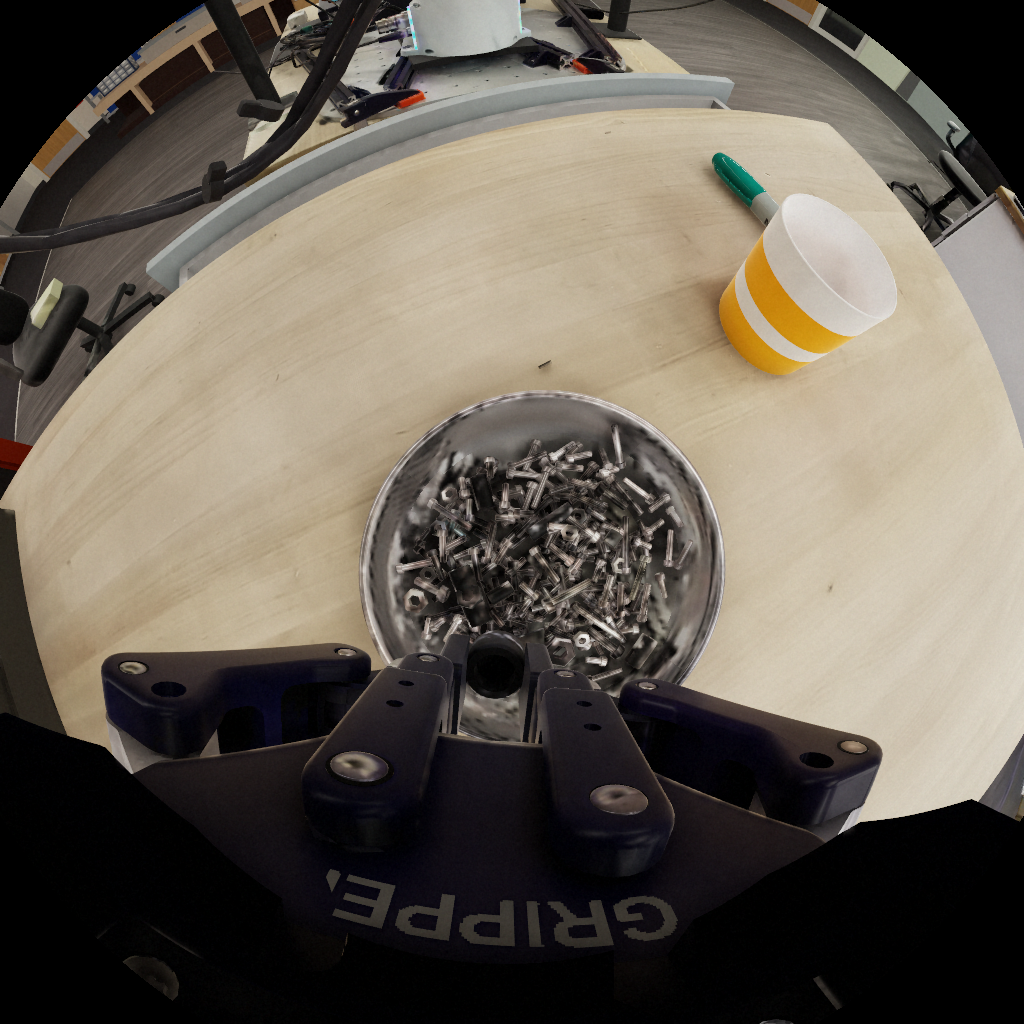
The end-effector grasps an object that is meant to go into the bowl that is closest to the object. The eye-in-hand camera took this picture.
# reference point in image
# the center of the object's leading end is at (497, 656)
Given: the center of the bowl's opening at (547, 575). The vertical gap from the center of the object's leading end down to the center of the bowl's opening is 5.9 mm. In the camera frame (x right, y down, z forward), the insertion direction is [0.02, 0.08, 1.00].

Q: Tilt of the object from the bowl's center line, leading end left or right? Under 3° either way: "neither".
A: neither
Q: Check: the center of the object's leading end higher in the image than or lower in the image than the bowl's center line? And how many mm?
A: lower, 29 mm
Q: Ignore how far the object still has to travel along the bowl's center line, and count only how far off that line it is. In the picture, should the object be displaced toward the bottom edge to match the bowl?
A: No
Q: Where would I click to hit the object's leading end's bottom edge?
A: (497, 682)
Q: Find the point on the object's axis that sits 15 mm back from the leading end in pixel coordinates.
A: (494, 671)
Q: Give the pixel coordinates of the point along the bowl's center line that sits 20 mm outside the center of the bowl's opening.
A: (551, 580)
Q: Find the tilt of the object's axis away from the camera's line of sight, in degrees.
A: 20°
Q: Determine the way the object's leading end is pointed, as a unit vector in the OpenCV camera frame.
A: [0.02, 0.02, 1.00]
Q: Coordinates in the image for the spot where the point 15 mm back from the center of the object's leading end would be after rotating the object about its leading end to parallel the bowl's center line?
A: (494, 669)
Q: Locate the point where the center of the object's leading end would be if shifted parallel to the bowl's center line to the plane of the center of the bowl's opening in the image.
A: (498, 652)
